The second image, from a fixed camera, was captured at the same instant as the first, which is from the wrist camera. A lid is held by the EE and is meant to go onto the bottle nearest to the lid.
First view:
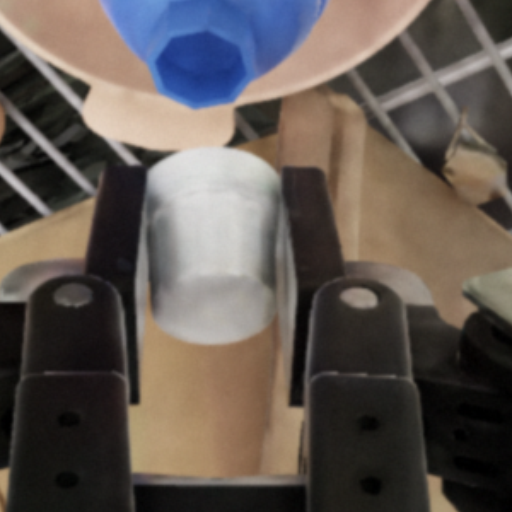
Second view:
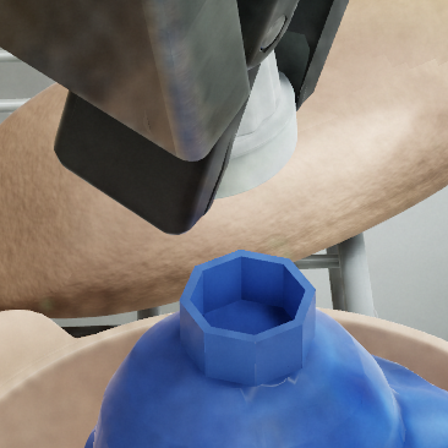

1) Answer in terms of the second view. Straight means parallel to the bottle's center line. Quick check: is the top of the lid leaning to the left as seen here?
Yes.

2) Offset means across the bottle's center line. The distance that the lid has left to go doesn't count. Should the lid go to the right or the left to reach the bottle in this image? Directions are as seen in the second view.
The right

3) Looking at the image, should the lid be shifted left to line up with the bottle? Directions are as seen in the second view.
No

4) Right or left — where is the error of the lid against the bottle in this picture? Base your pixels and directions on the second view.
Left
